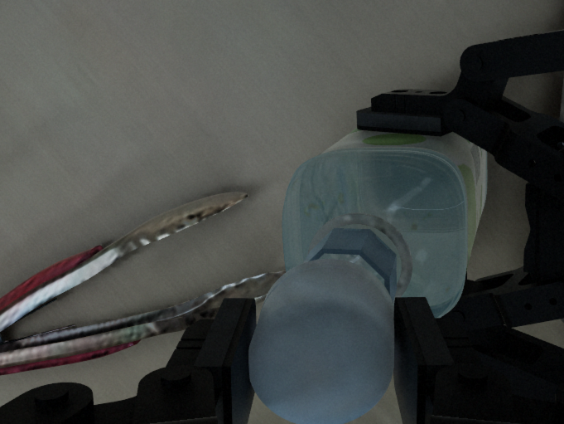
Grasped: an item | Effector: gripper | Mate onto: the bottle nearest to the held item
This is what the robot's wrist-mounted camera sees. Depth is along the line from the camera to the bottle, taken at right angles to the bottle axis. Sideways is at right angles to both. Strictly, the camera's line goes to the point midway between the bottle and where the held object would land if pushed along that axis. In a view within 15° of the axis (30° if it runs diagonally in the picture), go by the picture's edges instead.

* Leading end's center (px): (328, 319)
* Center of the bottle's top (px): (343, 293)
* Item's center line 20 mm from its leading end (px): (328, 367)
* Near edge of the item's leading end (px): (352, 261)
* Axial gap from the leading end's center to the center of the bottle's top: 21.8 mm
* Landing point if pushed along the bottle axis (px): (344, 282)

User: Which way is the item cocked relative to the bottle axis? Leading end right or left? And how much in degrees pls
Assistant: Left, 12°

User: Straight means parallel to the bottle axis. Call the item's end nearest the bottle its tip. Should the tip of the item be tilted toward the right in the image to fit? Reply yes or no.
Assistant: yes

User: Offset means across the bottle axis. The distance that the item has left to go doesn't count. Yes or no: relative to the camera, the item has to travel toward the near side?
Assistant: No
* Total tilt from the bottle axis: 12°
